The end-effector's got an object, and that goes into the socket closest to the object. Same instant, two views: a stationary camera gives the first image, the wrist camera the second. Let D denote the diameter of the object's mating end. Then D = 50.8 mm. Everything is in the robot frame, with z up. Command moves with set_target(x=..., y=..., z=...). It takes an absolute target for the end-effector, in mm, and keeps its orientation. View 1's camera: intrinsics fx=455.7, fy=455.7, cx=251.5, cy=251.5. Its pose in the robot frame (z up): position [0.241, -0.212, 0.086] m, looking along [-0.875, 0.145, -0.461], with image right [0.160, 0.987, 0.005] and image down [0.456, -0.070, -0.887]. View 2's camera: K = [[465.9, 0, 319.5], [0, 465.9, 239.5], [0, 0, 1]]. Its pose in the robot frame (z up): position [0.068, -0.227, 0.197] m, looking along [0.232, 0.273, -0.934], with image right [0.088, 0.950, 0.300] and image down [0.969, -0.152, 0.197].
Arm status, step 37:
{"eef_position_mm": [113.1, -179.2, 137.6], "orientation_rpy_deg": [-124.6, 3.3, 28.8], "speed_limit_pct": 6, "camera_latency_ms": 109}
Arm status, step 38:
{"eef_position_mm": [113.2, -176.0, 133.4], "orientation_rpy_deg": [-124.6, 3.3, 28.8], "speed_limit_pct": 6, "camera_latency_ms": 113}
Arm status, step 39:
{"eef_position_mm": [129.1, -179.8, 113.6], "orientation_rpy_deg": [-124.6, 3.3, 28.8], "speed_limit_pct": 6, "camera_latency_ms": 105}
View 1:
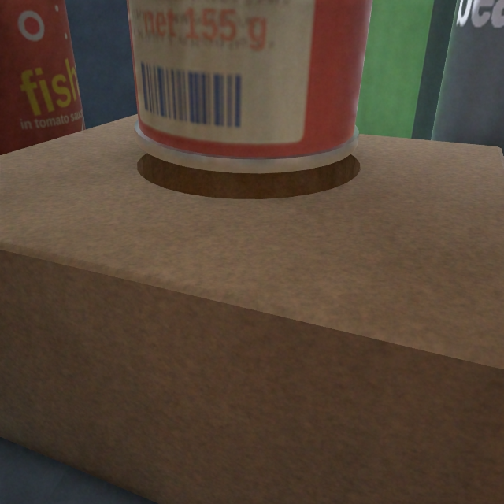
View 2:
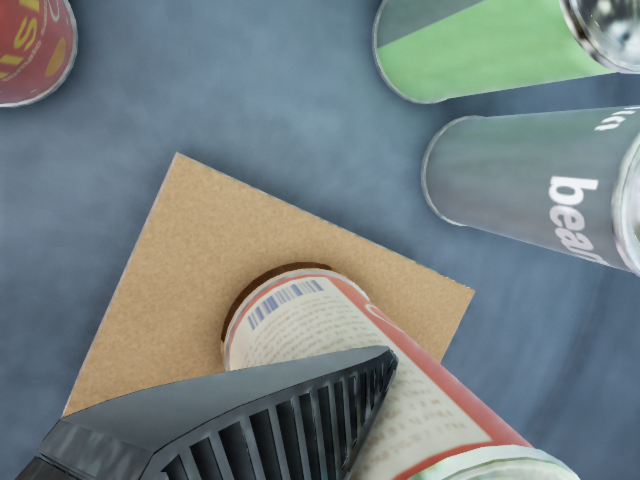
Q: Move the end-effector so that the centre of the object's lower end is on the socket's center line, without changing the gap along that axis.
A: set_target(x=129.7, y=-179.4, z=113.6)

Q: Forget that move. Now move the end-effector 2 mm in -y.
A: set_target(x=129.1, y=-181.8, z=113.6)
